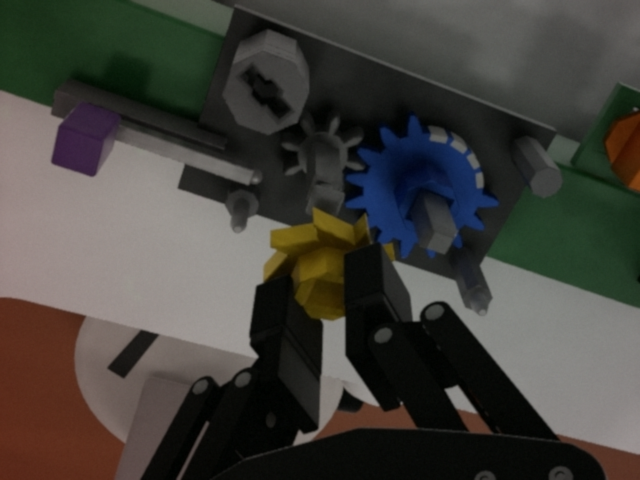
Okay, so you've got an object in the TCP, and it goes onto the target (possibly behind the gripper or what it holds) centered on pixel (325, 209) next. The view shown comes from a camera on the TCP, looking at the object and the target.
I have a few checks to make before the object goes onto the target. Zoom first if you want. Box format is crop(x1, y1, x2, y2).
crop(210, 160, 430, 380)
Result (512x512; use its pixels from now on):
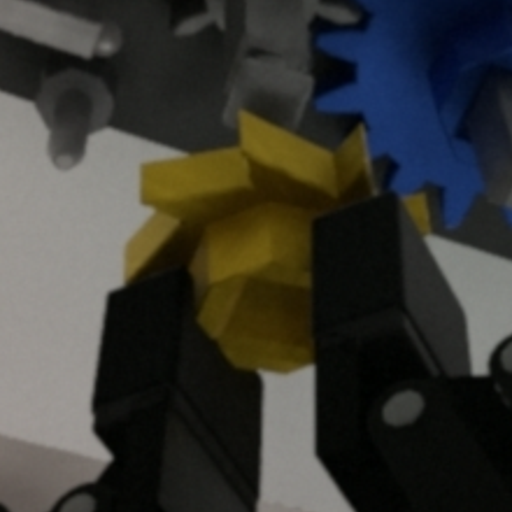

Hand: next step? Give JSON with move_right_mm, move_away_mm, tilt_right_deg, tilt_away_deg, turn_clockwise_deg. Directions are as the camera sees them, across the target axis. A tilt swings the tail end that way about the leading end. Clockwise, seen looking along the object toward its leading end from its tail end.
{"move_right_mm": 0.1, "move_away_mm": -4.7, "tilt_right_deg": 0, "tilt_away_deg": -16, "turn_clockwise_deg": 0}
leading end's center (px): (272, 218)
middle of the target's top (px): (268, 114)
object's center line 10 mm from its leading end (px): (276, 291)
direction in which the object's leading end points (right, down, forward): [-0.03, -0.71, 0.70]
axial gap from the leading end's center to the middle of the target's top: 14 mm
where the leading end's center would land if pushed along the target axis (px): (269, 152)
